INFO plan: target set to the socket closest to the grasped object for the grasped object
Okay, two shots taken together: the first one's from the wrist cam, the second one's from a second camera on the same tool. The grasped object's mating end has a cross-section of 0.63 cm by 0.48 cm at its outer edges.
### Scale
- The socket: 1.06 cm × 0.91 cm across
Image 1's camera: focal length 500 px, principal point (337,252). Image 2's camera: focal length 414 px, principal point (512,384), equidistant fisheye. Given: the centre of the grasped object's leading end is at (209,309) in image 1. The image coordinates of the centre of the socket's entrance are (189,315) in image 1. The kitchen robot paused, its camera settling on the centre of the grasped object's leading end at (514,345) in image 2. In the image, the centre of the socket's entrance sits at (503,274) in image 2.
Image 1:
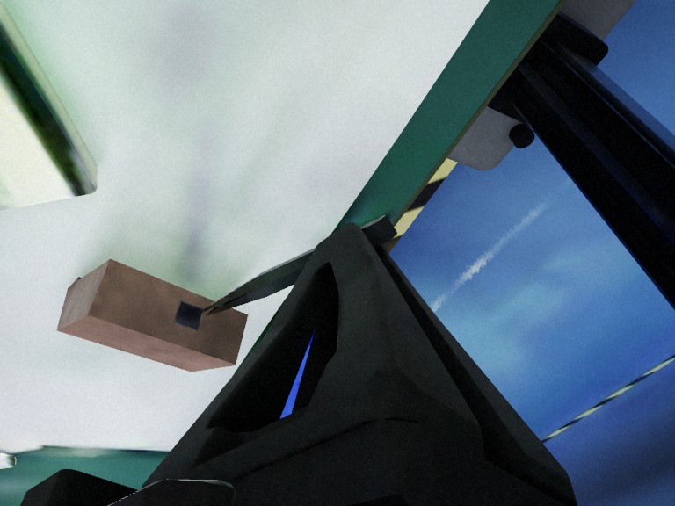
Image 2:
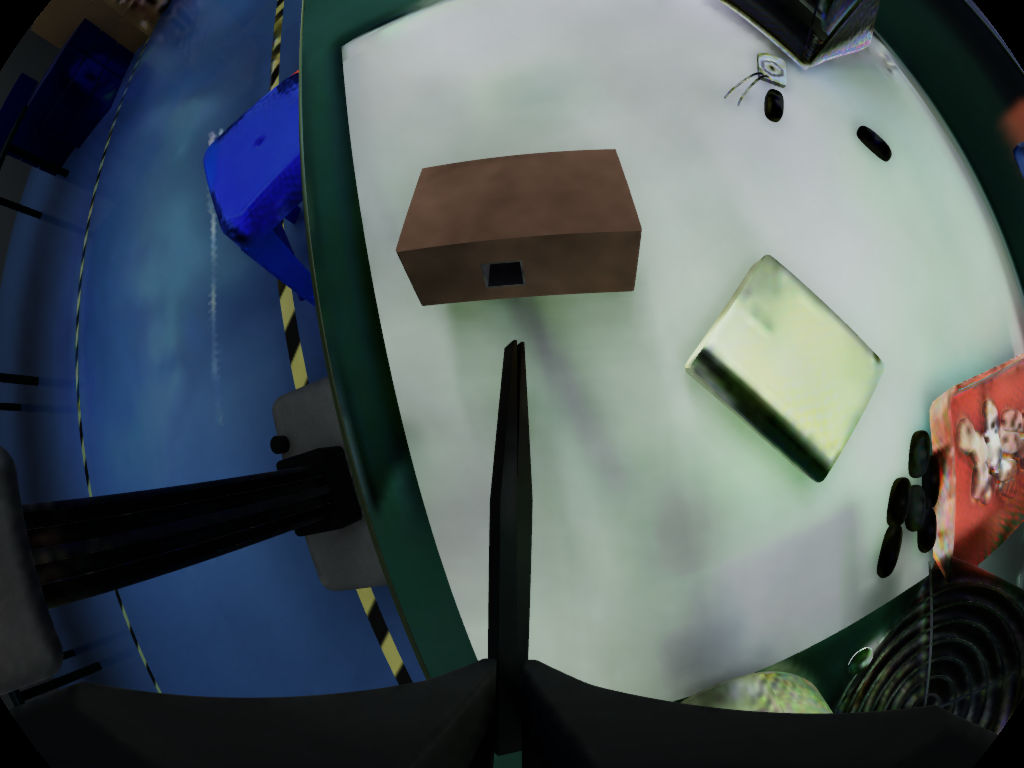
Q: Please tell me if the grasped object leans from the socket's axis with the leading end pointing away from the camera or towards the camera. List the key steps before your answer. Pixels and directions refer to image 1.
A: If it were straight, the grasped object would be seen about 29° from end-on
It's seen about 33° from end-on
Its rear end leans 33 - 29 = 4° away from the camera, so its leading end points towards the camera
Answer: Towards
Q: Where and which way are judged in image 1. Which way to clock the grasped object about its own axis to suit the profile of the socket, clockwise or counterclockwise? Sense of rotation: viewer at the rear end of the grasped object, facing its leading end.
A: Counterclockwise
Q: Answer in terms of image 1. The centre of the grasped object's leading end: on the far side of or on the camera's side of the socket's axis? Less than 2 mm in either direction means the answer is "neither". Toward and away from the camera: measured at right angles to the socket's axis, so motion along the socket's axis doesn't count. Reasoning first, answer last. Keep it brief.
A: Image 1: leading end at (209,309), socket at (189,315)
Image 2: leading end at (514,345), socket at (503,274)
Let g be the gap along the axis, d the offset away from image 1's camera, and s the offset downward in image 1
s ≈ 0.2 mm
In image 1 it looks 7.8 mm out along the axis: 0.45 g + 0.89 d = 7.8
In image 2 it looks 16.7 mm out along the axis: 0.72 g + 0.51 d - 0.47 s = 16.7
Solving: g = 26.7 mm, d = -4.7 mm
Answer: Camera's side
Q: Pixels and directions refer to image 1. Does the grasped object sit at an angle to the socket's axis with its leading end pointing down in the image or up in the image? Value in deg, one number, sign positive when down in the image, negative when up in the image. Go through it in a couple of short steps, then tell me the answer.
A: Leading end at (209,309)
50 mm back along its center line: (289,272)
If it were straight, that would be at (285,284)
The difference has a component of 10.2 px up in the image
At about 3.13 px/mm, that's 10.2 / 3.13 = 3.3 mm
Its rear end leans asin(3.3 / 50) = 4° that way, so its leading end points down in the image
Answer: 4
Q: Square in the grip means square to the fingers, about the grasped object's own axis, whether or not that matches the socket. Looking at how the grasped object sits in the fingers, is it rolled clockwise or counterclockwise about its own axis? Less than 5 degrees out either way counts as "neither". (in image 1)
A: Clockwise
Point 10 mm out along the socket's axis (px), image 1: (199,312)
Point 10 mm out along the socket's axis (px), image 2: (502,300)
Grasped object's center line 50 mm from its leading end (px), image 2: (509,562)
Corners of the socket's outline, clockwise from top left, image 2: (482,265), (519,261), (523,283), (488,286)
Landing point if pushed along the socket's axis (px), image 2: (515,265)
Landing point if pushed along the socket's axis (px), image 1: (178,319)
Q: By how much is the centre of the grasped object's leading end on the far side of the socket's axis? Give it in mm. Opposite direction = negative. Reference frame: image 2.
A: -3.8
